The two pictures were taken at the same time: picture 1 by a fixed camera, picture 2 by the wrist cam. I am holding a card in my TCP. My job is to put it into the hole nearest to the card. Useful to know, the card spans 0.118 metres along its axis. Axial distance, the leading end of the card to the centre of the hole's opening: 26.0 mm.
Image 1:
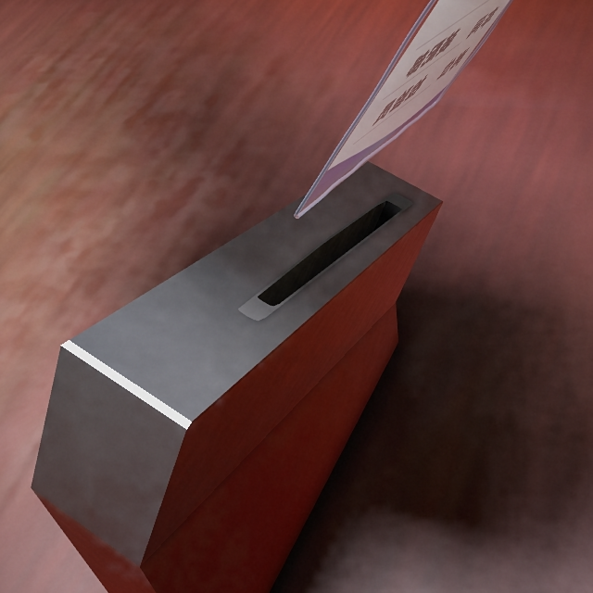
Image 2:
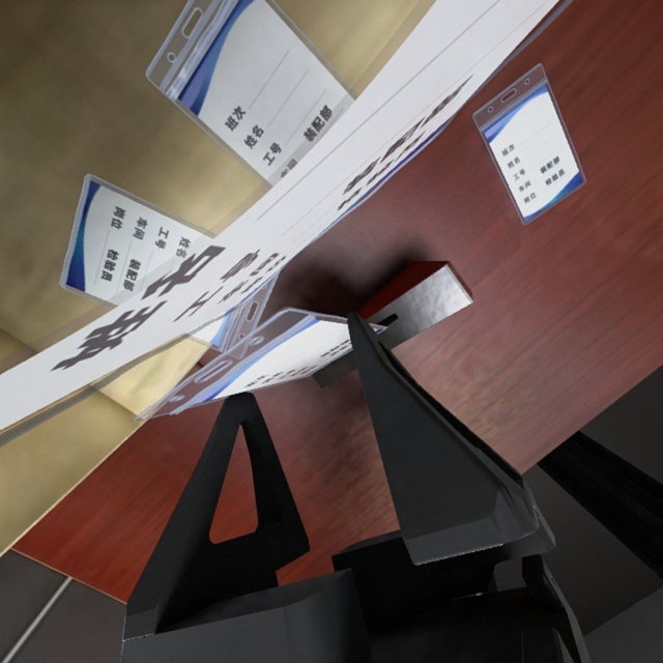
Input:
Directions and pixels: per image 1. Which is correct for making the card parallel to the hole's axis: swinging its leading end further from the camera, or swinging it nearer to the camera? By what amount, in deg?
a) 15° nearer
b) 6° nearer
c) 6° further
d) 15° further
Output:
a
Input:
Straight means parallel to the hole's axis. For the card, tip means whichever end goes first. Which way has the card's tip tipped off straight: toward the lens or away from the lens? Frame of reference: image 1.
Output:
Away from the lens, by 15°.
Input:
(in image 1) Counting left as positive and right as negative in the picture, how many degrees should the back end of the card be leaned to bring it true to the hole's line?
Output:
10°
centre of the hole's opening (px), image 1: [337, 246]
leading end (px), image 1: [371, 156]
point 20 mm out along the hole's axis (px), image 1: [365, 178]
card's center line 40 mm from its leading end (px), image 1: [462, 25]
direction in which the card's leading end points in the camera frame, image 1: [-0.40, 0.55, 0.74]
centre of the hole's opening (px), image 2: [357, 341]
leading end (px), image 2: [344, 353]
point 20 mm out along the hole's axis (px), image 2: [347, 350]
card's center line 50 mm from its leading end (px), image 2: [310, 358]
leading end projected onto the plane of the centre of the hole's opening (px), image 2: [357, 341]
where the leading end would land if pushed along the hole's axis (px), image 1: [335, 245]
